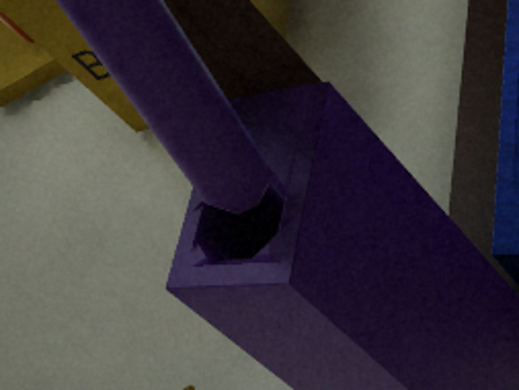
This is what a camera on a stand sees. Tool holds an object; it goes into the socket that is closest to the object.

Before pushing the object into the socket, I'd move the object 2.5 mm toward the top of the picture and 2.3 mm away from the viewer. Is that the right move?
No. That move goes the wrong way. Tilt the object's back end 8.1° toward the bottom of the picture and 5.7° away from the viewer, pivoting on its leading end. Move the object 2.5 mm toward the bottom of the picture and 2.3 mm away from the viewer. Then push it straight in.
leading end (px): [242, 190]
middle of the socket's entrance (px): [240, 215]
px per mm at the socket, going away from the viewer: 5.4
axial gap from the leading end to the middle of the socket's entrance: 4.8 mm
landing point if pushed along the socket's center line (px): [262, 208]
